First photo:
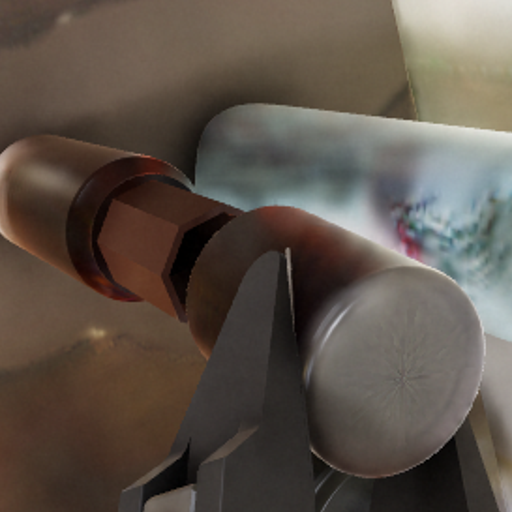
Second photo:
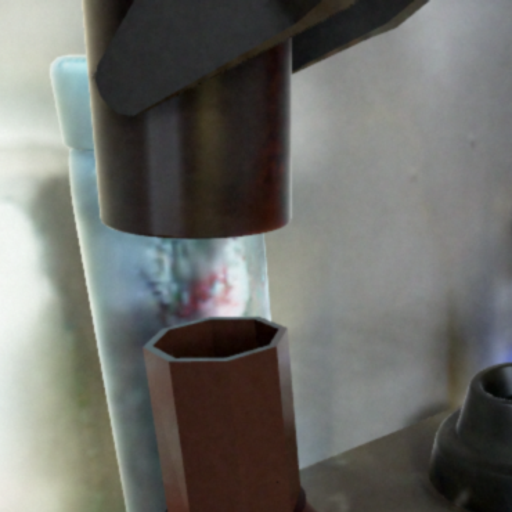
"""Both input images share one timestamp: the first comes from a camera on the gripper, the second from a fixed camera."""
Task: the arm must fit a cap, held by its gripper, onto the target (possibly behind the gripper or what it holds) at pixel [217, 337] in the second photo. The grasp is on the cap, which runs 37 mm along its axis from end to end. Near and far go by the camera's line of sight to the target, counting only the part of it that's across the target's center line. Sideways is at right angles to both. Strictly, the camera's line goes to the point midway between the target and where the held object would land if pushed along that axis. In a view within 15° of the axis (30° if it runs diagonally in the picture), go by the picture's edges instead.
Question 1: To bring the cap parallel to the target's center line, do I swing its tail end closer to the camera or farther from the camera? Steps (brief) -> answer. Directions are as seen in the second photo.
If it were straight, the cap would be seen about 79° from end-on
It's seen about 78° from end-on
Its tail end leans 79 - 78 = 1° closer to the camera, so its leading end points farther from the camera
=> Farther
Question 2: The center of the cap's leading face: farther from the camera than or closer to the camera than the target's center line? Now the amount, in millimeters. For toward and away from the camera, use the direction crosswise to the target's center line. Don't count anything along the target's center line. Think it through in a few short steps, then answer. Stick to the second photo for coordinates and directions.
The second photo: leading end at [199, 218], target at [217, 337]
The first photo: leading end at [269, 293], target at [223, 269]
Let g be the gap along the axis, d the offset away from the second photo's camera, and s the offset to the right in the second photo
s ≈ -0.6 mm
In the second photo it looks 19.3 mm out along the axis: 0.94 g + 0.33 d = 19.3
In the first photo it looks 8.1 mm out along the axis: 0.49 g + 0.8 d + 0.34 s = 8.1
Solving: g = 21.5 mm, d = -2.8 mm
=> Closer, 2.8 mm
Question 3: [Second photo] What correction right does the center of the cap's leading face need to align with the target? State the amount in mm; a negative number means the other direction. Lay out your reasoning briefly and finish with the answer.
Leading end at [199, 218], target at [217, 337]
Gap along the axis ≈ 21.2 mm
Pushed straight on, it lands at [214, 342]
Its miss has a component of 3.8 px left
Scale that way ≈ 6.09 px/mm
Offset = 3.8 / 6.09 = 0.6 mm
=> +0.6
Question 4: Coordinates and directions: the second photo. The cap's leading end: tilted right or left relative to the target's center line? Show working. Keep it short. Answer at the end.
Leading end at [199, 218]
20 mm back along its center line: [192, 89]
If it were straight, that would be at [184, 89]
The difference has a component of 7.9 px right
At about 6.92 px/mm, that's 7.9 / 6.92 = 1.1 mm
Its tail end leans asin(1.1 / 20) = 3° that way, so its leading end points left
=> Left
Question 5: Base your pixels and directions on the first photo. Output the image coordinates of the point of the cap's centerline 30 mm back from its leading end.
[370, 356]
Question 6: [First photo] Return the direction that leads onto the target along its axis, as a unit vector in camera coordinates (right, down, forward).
[-0.50, -0.20, 0.84]
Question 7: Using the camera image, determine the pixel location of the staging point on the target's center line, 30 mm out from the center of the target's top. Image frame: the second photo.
[197, 161]
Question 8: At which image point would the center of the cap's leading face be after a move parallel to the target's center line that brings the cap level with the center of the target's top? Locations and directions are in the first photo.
[211, 266]
